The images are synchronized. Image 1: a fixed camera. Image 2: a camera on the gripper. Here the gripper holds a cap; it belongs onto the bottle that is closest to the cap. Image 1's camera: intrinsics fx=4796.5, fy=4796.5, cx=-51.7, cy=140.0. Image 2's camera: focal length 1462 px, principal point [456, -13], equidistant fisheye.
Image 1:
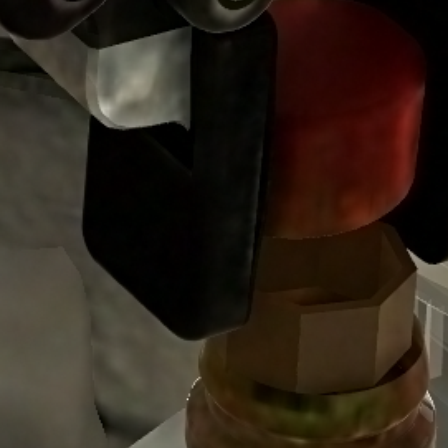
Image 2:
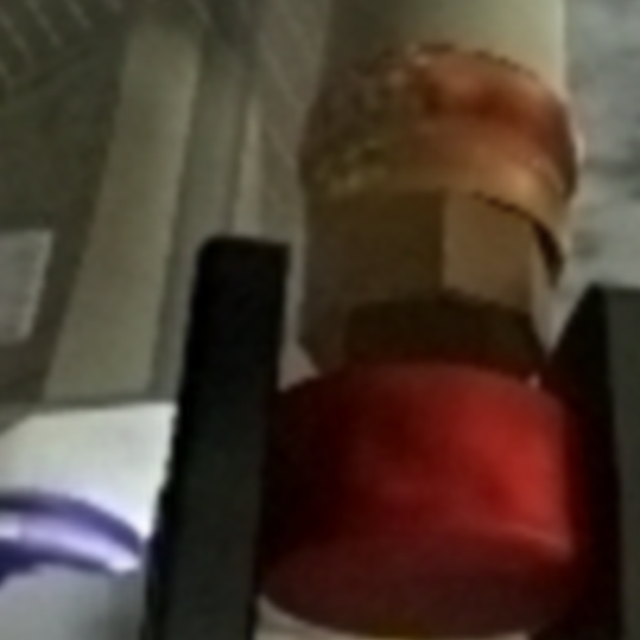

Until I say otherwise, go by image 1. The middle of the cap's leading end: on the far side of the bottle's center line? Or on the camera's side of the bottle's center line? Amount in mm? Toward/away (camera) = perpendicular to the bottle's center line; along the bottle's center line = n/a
1.5 mm to the far side
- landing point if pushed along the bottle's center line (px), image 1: [290, 248]
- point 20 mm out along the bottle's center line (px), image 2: [416, 576]
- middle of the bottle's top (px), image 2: [424, 353]
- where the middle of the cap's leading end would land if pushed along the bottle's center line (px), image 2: [419, 336]
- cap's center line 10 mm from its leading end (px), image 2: [409, 555]
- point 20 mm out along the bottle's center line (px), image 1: [324, 89]
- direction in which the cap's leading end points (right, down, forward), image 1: [-0.01, 0.85, 0.53]
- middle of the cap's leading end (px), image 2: [415, 439]
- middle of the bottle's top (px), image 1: [312, 257]
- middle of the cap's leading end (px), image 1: [296, 170]
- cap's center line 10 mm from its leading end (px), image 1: [300, 85]
